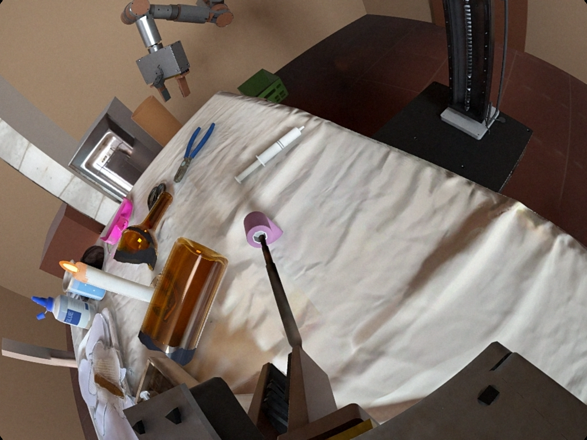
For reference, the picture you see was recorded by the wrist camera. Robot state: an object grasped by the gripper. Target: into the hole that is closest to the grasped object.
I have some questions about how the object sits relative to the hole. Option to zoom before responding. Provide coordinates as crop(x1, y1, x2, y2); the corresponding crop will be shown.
crop(220, 190, 320, 290)
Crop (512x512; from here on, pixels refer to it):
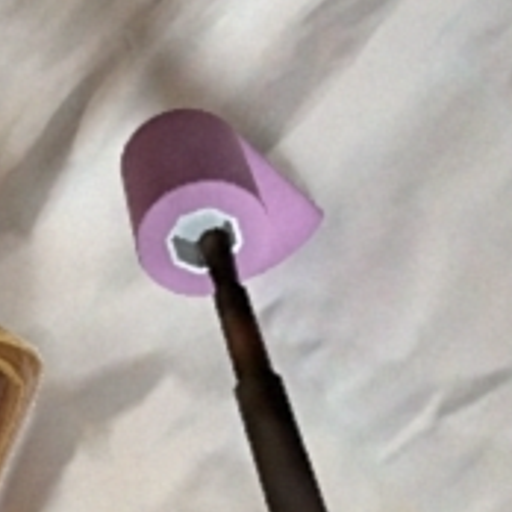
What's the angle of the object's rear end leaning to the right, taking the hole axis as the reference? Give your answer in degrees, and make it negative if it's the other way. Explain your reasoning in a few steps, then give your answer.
Leading end at [213, 239]
50 mm back along its center line: [263, 401]
If it were straight, that would be at [265, 403]
The difference has a component of 1.7 px to the left
At about 6.14 px/mm, that's 1.7 / 6.14 = 0.3 mm
Its rear end leans asin(0.3 / 50) = 0° that way
Answer: 0
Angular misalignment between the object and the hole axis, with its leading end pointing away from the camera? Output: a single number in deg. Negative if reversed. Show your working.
If it were straight, the object would be seen about 34° from end-on
It's seen about 34° from end-on
Its rear end leans 34 - 34 = 0°
Answer: 0
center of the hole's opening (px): [204, 241]
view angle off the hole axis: 34 degrees
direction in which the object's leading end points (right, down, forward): [-0.26, -0.47, 0.84]
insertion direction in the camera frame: [-0.27, -0.48, 0.84]
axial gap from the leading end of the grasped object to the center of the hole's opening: 3.7 mm
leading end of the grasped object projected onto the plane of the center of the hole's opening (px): [210, 229]
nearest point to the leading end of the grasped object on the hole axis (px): [207, 251]
